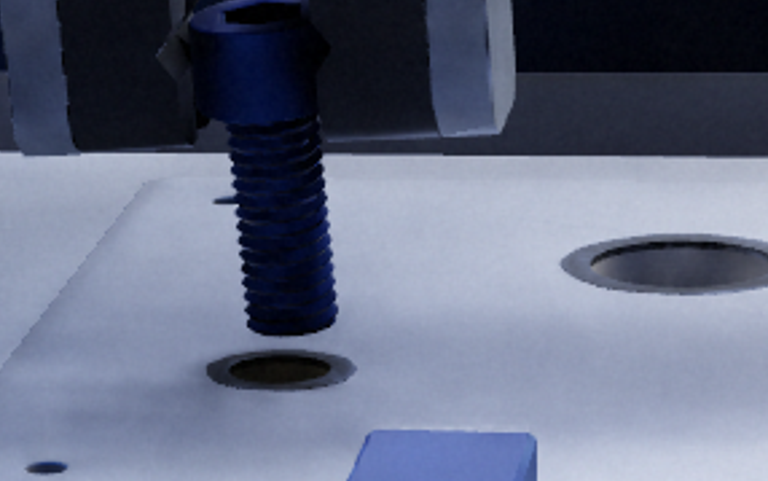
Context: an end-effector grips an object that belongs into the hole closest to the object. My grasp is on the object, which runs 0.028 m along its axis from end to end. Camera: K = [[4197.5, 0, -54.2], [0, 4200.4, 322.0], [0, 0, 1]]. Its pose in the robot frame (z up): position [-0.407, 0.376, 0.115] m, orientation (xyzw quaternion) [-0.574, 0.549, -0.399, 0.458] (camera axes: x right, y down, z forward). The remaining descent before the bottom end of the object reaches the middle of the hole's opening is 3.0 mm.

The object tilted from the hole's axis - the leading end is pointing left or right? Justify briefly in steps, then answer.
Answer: Leading end at (293, 323)
20 mm back along its center line: (270, 102)
If it were straight, that would be at (287, 97)
The difference has a component of 17.2 px left
At about 11.76 px/mm, that's 17.2 / 11.76 = 1.5 mm
Its upper end leans asin(1.5 / 20) = 4° that way, so its leading end points right
Final answer: right
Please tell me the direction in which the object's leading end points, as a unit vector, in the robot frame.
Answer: [0.08, -0.07, -0.99]
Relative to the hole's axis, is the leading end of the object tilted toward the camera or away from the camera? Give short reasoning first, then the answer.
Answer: Leading end at (293, 323)
20 mm back along its center line: (270, 102)
If it were straight, that would be at (287, 97)
The difference has a component of 3.8 px toward the camera
At about 2.5 px/mm, that's 3.8 / 2.5 = 1.5 mm
Its upper end leans asin(1.5 / 20) = 4° that way, so its leading end points away from the camera
Final answer: away
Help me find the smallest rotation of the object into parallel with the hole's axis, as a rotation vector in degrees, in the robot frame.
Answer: [4, 4, 0]
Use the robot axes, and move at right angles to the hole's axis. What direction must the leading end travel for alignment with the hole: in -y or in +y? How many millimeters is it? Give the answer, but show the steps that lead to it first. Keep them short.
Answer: Move right ≈ -1.2 mm, along [0.01, -1.00, 0.00]
Move away from the camera ≈ -3.9 mm, along [1.00, 0.01, 0.00]
y: -1.2 × -1.0 + -3.9 × 0.01 = 1.2 mm
Final answer: 1.2 mm +y
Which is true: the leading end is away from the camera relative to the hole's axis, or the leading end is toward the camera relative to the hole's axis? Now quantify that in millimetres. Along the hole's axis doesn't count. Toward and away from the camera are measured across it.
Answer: 3.9 mm away
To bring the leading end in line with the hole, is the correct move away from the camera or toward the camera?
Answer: toward
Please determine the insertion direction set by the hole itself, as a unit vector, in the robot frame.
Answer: [0.00, 0.00, -1.00]
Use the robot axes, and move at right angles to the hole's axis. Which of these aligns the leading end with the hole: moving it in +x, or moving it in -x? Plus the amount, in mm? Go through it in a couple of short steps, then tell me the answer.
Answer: Move right ≈ -1.2 mm, along [0.01, -1.00, 0.00]
Move away from the camera ≈ -3.9 mm, along [1.00, 0.01, 0.00]
x: -1.2 × 0.01 + -3.9 × 1.0 = -3.9 mm
Final answer: 3.9 mm -x
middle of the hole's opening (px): (280, 369)
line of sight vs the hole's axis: 74 degrees
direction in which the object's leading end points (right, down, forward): [0.12, 0.94, 0.33]
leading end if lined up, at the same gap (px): (279, 335)
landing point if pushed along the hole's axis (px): (293, 356)
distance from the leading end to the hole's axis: 4.1 mm
